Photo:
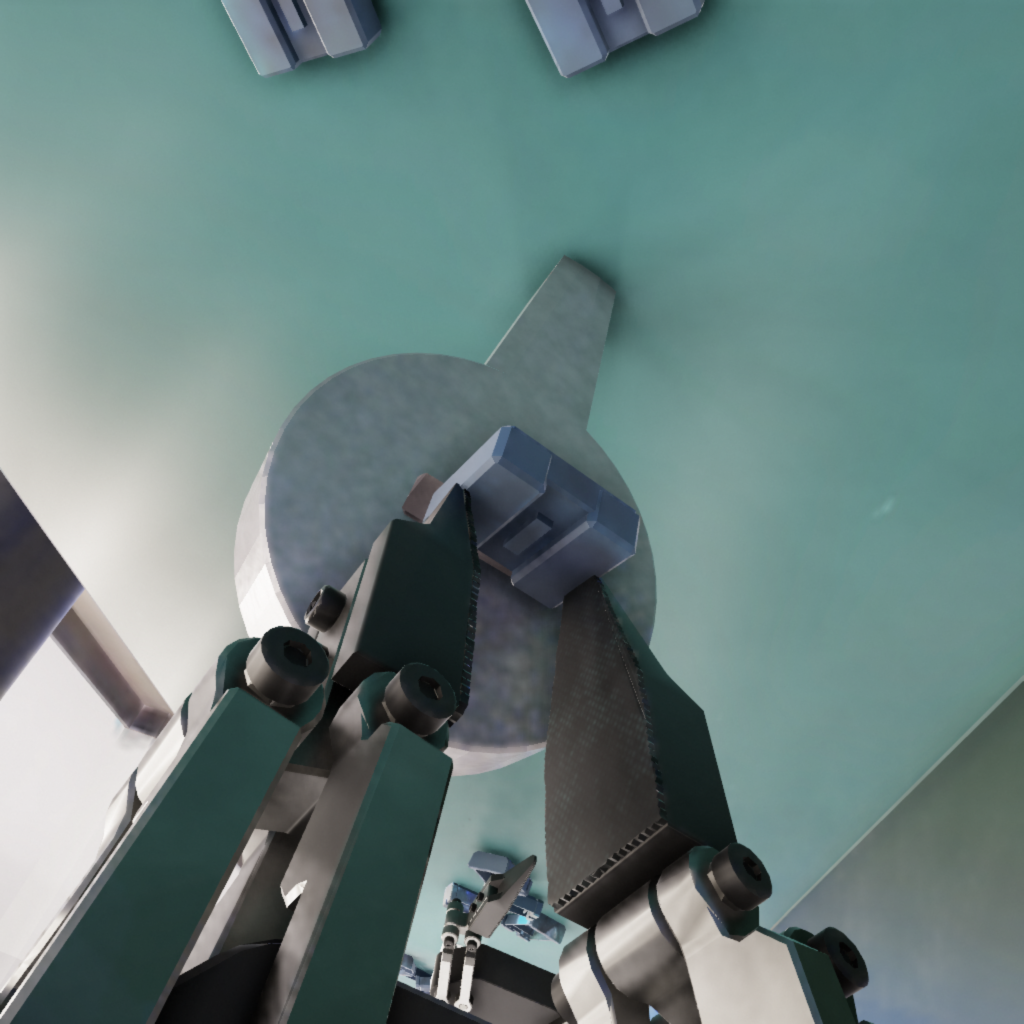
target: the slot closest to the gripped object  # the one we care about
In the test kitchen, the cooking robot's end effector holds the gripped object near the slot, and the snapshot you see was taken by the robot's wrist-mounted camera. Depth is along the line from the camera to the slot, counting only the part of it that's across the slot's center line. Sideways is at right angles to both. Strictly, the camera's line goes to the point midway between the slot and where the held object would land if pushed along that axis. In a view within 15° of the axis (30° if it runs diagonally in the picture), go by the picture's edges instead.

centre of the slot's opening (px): [480, 531]
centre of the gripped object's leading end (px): [492, 552]
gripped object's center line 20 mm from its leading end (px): [559, 498]
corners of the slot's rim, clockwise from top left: [421, 469], [554, 550], [539, 594], [399, 511]
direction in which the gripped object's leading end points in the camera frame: [-0.57, 0.48, 0.67]
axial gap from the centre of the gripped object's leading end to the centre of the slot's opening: 0.0030 m
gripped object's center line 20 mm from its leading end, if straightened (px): [547, 503]
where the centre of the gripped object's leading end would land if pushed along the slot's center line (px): [485, 558]
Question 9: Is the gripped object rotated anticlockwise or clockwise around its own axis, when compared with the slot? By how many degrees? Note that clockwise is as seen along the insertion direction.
anticlockwise, 1.9°
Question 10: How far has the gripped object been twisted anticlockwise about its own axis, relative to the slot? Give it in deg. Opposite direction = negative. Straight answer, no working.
1.9
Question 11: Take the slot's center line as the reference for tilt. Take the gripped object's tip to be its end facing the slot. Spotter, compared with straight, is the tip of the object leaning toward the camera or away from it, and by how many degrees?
Toward the camera, 8.6°
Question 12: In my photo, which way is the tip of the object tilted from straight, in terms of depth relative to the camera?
Toward the camera
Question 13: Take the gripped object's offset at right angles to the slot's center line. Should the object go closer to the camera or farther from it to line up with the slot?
Farther
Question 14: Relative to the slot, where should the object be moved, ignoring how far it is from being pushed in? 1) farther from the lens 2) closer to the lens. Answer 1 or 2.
1
